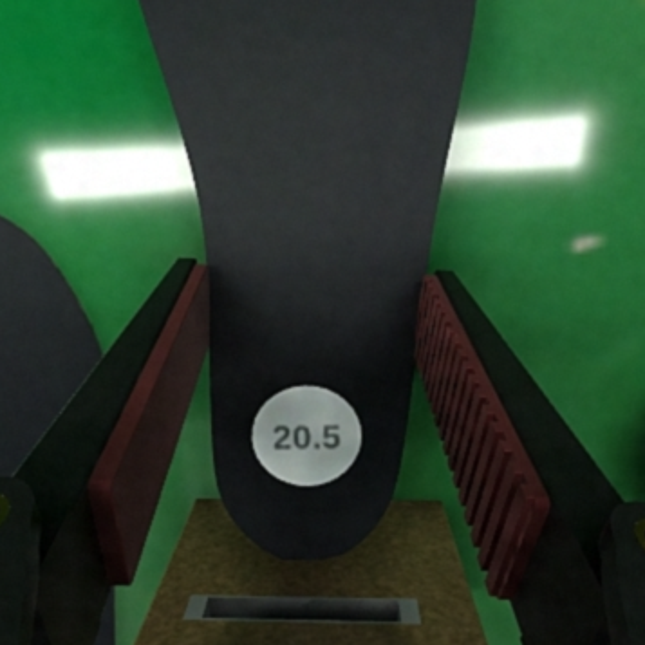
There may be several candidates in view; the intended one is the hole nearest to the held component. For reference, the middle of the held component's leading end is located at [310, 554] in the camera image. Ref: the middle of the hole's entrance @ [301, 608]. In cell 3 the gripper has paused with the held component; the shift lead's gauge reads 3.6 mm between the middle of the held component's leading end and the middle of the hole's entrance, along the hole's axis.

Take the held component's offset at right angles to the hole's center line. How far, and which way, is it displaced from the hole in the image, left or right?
3.0 mm right
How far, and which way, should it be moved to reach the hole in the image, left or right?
3.0 mm left
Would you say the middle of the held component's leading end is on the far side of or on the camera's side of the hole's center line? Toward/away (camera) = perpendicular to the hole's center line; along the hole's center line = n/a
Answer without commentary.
far side
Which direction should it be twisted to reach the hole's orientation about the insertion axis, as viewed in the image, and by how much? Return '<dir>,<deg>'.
clockwise,3
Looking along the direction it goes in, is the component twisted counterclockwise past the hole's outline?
Yes.
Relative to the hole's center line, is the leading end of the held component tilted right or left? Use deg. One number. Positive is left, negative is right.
-1
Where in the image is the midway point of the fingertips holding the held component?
[313, 304]
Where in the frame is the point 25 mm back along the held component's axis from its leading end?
[306, 481]
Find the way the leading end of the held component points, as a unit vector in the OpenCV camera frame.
[0.04, 0.96, 0.27]
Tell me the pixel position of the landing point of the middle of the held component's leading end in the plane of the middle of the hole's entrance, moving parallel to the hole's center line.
[310, 565]
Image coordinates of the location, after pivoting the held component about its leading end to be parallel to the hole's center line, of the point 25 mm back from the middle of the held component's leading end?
[307, 481]
